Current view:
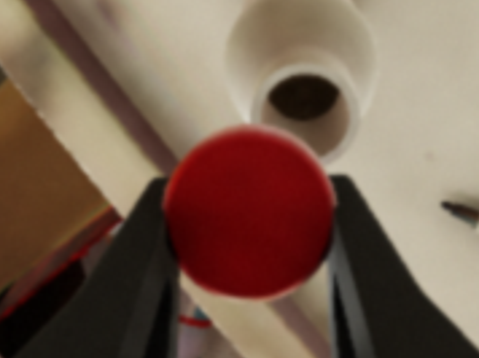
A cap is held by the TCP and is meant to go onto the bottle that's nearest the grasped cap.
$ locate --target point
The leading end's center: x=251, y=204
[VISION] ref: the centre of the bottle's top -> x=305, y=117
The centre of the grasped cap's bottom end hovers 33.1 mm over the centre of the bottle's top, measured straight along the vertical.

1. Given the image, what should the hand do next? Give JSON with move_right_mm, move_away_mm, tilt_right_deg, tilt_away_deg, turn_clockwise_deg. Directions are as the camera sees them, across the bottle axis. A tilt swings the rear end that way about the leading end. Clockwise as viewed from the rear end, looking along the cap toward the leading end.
{"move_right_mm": 8.6, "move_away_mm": -5.7, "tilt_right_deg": -1, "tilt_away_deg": 13, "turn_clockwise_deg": 0}

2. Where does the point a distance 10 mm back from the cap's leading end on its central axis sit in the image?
x=249, y=214

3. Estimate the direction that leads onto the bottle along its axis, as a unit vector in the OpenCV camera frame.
[0.08, -0.21, 0.97]

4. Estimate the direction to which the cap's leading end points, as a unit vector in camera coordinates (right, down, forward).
[0.05, 0.01, 1.00]

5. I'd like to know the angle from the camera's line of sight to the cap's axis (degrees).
8

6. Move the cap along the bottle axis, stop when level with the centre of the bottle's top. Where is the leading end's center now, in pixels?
x=259, y=144

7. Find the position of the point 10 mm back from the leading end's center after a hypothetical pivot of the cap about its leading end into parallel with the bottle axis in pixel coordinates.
x=247, y=229

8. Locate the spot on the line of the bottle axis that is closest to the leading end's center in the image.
x=308, y=171
